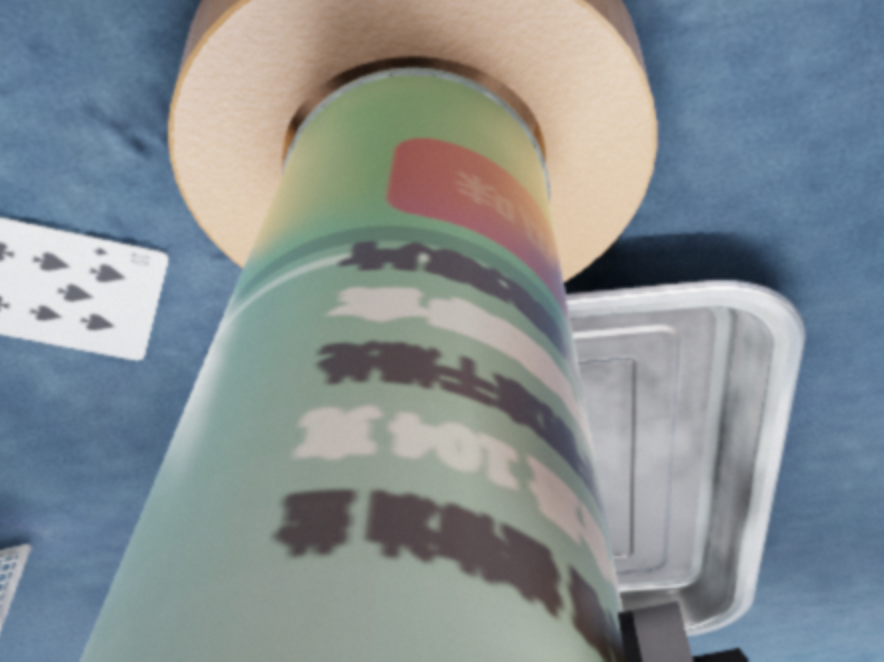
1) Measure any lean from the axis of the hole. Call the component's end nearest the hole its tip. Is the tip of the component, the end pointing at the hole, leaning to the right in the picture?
Yes
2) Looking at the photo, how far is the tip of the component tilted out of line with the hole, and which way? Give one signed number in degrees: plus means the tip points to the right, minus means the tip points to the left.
2°
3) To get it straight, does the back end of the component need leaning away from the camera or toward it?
Away from the camera
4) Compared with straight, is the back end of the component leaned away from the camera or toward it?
Toward the camera
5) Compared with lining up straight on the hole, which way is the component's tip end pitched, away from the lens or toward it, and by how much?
Away from the lens, 20°
